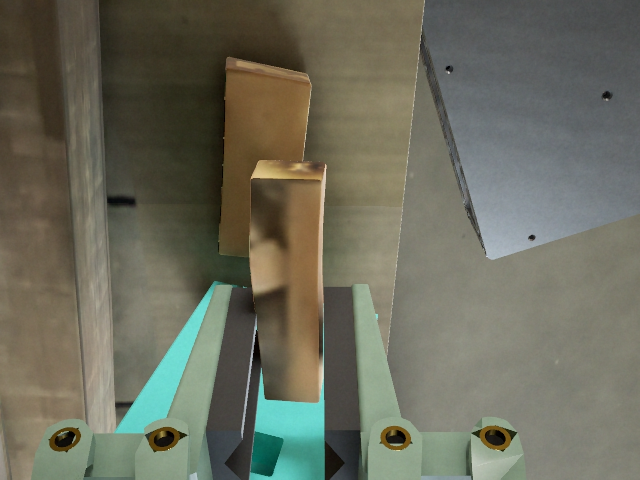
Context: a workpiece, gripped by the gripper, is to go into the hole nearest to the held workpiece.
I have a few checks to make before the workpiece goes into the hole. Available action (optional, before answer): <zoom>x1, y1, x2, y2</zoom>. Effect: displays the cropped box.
<zoom>70, 110, 440, 480</zoom>
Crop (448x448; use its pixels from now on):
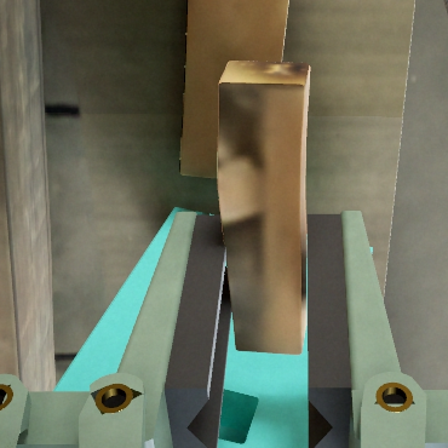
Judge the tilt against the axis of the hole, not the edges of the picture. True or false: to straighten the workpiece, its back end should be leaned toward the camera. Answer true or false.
false
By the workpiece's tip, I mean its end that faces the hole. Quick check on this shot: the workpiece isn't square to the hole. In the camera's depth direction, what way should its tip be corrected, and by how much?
Toward the camera, 3°
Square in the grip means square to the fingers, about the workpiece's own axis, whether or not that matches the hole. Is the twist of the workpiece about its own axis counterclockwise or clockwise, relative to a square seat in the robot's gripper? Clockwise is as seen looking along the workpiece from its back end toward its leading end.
Clockwise
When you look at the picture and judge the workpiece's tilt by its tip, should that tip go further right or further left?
The tip should go further left.
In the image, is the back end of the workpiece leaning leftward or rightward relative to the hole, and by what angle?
Leftward, 6°
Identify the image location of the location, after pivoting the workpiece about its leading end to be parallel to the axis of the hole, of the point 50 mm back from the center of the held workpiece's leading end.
(289, 160)
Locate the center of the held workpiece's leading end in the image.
(271, 339)
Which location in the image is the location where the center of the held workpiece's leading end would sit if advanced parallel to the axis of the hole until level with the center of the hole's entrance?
(264, 412)
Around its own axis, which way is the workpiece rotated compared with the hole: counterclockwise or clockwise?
Counterclockwise
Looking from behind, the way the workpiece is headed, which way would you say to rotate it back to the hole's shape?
Clockwise.
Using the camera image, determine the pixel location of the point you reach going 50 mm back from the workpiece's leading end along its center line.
(264, 165)
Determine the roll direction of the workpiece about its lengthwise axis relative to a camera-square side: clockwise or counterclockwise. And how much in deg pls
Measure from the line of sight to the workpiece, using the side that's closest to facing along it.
Clockwise, 12°
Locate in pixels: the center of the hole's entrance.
(211, 410)
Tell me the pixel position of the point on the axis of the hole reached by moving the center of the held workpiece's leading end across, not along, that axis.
(215, 336)
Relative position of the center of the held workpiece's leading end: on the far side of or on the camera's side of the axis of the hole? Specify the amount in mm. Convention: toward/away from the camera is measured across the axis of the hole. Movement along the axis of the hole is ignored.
Far side, 0.3 mm
